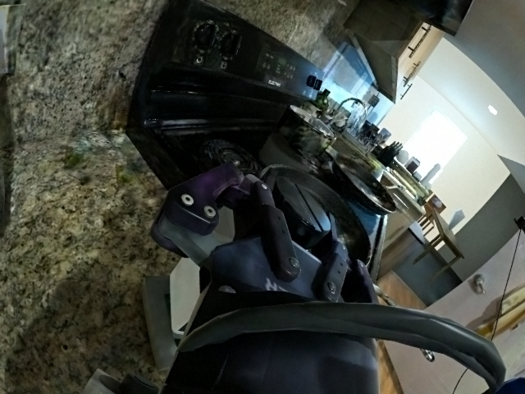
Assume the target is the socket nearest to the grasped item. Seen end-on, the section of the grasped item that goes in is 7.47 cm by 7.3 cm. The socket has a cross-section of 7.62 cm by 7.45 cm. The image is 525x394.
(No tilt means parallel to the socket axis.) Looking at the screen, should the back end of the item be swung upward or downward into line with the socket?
downward
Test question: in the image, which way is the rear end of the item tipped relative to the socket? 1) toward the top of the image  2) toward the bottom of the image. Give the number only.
1
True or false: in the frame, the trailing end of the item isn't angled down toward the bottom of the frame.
True
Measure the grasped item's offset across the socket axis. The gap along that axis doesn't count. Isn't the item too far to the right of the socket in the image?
No
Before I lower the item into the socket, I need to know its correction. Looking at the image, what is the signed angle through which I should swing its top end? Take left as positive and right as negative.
8.2°
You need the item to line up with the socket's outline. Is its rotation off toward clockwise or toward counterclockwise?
It's off toward clockwise.
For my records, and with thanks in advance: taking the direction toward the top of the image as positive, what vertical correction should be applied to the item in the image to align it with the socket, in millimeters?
-2 mm
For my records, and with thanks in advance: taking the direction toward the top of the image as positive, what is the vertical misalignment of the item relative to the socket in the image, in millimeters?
+2 mm
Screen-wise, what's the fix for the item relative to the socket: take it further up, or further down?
Take it further down on the screen.
